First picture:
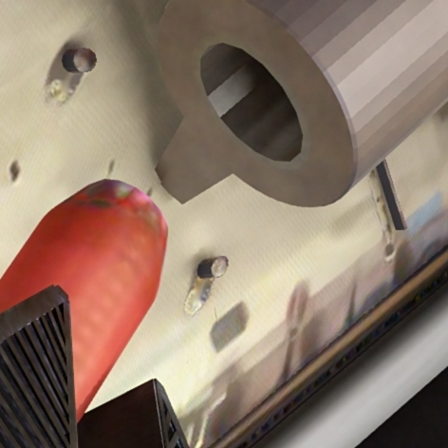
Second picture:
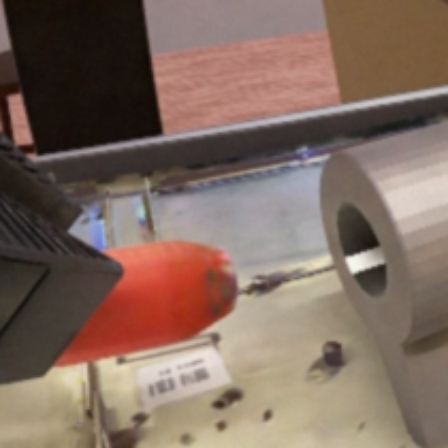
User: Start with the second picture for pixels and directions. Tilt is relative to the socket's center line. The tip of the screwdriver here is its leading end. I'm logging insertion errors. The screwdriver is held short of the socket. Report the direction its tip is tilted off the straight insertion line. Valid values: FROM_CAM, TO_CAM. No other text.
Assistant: FROM_CAM
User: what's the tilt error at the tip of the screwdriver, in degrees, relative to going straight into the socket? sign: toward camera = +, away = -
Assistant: -15.0°
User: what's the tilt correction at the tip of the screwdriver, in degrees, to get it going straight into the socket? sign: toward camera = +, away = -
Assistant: +15.0°
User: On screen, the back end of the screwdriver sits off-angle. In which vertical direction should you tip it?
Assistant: Down
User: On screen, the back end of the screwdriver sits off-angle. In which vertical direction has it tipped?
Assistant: Up
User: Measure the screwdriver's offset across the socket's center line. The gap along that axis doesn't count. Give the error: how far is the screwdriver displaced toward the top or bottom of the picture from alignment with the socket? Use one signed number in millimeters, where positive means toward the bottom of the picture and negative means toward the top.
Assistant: -3.6 mm
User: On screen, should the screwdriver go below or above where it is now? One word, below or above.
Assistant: below
